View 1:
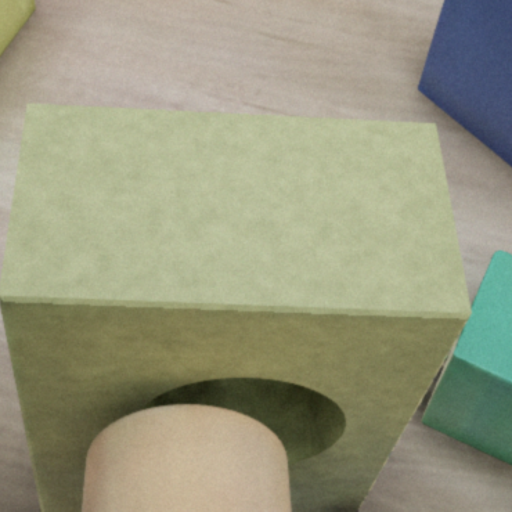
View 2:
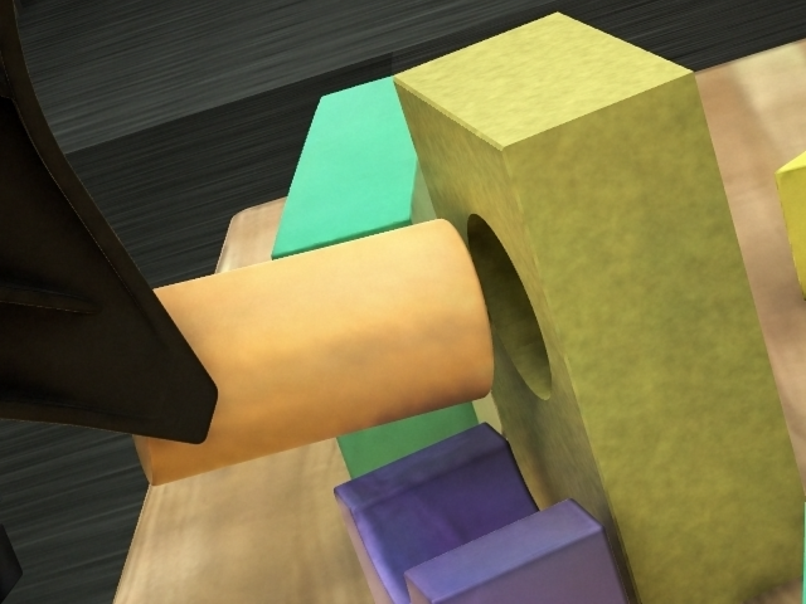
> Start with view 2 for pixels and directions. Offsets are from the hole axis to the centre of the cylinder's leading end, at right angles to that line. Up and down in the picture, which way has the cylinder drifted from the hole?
Up
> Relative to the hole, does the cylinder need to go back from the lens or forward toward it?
Forward toward the lens, 10 mm.
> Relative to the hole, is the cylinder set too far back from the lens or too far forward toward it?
Too far back from the lens, 10 mm.
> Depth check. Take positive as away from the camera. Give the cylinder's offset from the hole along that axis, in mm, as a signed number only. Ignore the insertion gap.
+10
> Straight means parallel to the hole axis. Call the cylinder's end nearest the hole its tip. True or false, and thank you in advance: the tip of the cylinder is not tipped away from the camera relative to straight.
False
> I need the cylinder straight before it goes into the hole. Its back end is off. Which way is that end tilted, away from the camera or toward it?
Toward the camera.
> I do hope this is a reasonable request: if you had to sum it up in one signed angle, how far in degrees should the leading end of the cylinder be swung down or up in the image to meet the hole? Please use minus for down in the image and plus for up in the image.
+8°
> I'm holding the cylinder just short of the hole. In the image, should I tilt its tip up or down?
Up
